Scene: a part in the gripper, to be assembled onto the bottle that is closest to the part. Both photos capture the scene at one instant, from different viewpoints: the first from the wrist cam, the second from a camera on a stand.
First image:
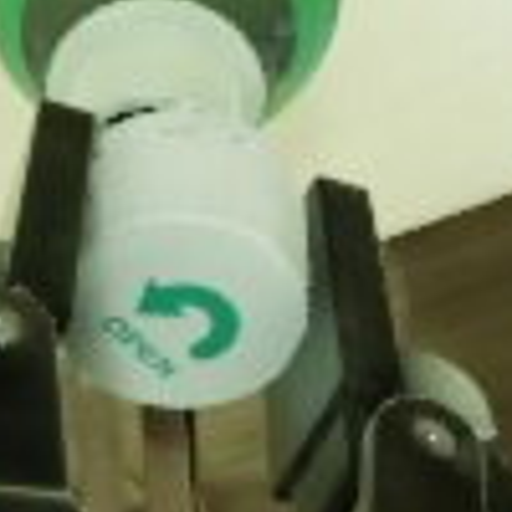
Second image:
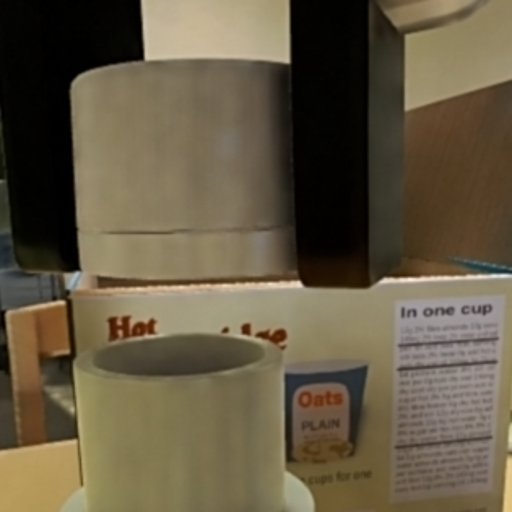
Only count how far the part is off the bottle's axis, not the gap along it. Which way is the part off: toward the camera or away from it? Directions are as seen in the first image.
Toward the camera, 2.2 mm.
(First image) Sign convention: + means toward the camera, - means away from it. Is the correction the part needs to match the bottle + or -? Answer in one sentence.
The correction is -.
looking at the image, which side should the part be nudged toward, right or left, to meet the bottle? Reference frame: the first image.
left
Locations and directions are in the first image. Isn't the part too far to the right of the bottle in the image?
Yes
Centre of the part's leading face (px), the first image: [181, 210]
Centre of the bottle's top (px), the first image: [151, 175]
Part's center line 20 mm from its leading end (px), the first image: [180, 318]
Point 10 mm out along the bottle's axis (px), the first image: [149, 221]
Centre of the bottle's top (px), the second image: [180, 352]
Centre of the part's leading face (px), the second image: [211, 263]
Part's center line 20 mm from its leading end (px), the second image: [204, 89]
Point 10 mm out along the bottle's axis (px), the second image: [176, 270]
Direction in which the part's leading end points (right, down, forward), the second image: [0.02, 0.98, 0.22]
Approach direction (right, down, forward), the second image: [0.02, 0.98, 0.21]
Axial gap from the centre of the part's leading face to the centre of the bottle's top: 10.6 mm
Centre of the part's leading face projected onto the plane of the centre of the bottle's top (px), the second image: [215, 348]
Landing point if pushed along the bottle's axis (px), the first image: [181, 162]
